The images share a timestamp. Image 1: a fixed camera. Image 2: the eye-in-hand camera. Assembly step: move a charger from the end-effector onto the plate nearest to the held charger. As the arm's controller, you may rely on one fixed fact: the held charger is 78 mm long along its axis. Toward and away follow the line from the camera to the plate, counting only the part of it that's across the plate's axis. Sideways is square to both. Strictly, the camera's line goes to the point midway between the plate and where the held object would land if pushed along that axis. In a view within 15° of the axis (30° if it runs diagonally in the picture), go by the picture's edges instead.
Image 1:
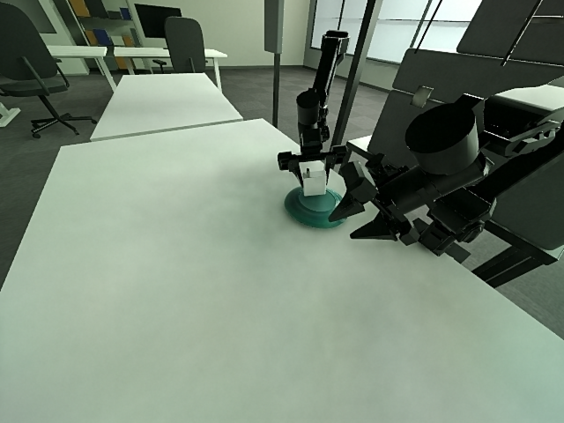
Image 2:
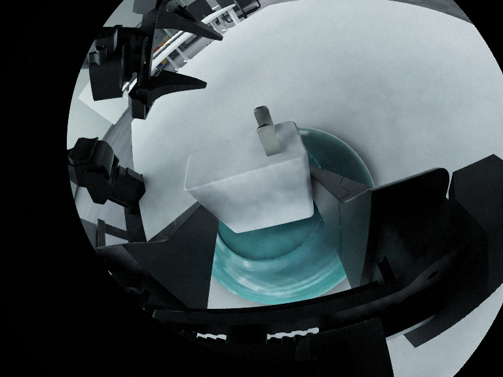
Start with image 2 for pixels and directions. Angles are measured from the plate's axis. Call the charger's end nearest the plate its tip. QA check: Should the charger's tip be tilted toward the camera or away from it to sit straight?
The tip should be tilted 3° toward the camera.

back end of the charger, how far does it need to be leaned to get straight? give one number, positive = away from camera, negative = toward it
+3°
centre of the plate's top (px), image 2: (265, 196)
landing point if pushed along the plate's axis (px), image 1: (313, 194)
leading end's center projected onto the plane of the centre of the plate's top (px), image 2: (275, 213)
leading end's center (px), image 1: (314, 192)

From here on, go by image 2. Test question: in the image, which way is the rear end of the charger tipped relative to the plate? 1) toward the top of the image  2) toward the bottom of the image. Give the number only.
1
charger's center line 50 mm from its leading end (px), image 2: (247, 168)
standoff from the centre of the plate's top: 9.2 mm
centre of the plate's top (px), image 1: (316, 198)
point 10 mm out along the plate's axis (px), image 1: (317, 195)
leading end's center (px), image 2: (270, 209)

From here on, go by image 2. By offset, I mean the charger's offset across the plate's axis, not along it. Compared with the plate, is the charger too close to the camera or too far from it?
Too close

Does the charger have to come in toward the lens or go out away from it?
out
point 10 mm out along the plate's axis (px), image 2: (259, 191)
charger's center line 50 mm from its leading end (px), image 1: (314, 177)
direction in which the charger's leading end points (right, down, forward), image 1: [0.12, 0.66, 0.74]

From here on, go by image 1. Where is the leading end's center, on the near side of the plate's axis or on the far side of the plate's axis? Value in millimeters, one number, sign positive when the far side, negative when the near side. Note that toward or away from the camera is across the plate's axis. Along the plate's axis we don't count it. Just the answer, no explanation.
14.6

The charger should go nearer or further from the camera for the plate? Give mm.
Nearer, 14.6 mm.

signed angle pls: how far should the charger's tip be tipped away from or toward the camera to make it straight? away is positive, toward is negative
-6°

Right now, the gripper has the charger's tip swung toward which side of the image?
Right

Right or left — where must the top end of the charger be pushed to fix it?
It must be pushed to the right.
